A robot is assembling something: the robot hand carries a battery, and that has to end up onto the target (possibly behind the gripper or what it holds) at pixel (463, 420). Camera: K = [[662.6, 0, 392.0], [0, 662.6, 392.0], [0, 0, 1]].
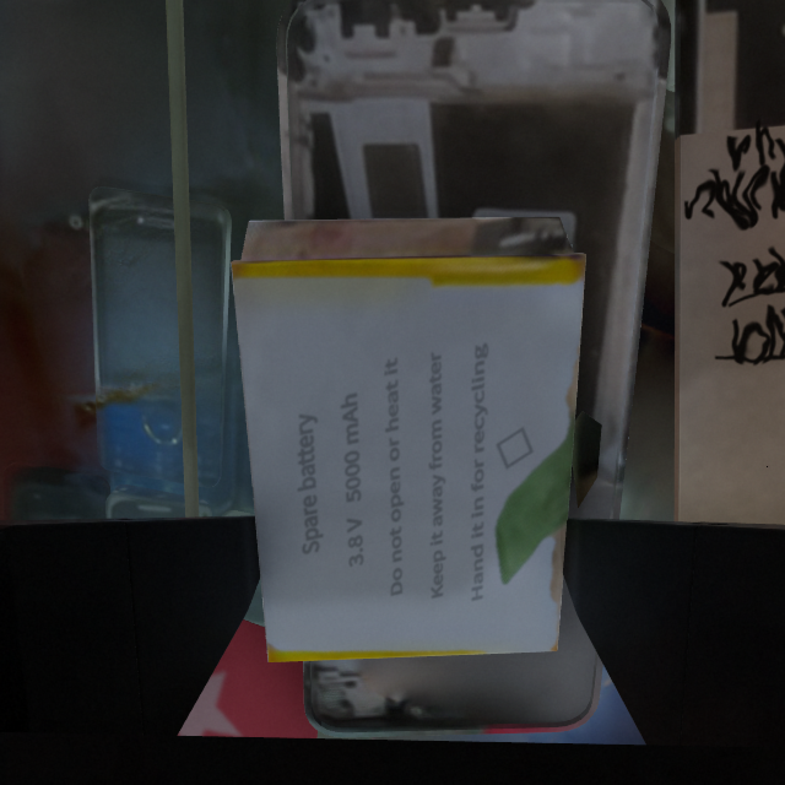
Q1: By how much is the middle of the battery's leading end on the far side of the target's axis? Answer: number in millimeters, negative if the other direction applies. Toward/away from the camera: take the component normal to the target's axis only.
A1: +3.3
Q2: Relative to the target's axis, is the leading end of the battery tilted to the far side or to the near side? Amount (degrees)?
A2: near side, 2 degrees
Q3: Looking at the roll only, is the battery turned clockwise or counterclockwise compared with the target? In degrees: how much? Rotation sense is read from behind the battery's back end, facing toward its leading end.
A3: counterclockwise, 1 degree
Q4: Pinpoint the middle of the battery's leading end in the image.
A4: (410, 455)
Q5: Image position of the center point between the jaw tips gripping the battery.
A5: (419, 536)
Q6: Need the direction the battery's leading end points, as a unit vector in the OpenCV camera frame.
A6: [-0.01, -0.32, 0.95]
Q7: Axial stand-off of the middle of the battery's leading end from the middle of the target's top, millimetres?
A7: 3.2 mm
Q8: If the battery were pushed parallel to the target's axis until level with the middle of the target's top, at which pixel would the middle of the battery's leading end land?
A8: (409, 449)
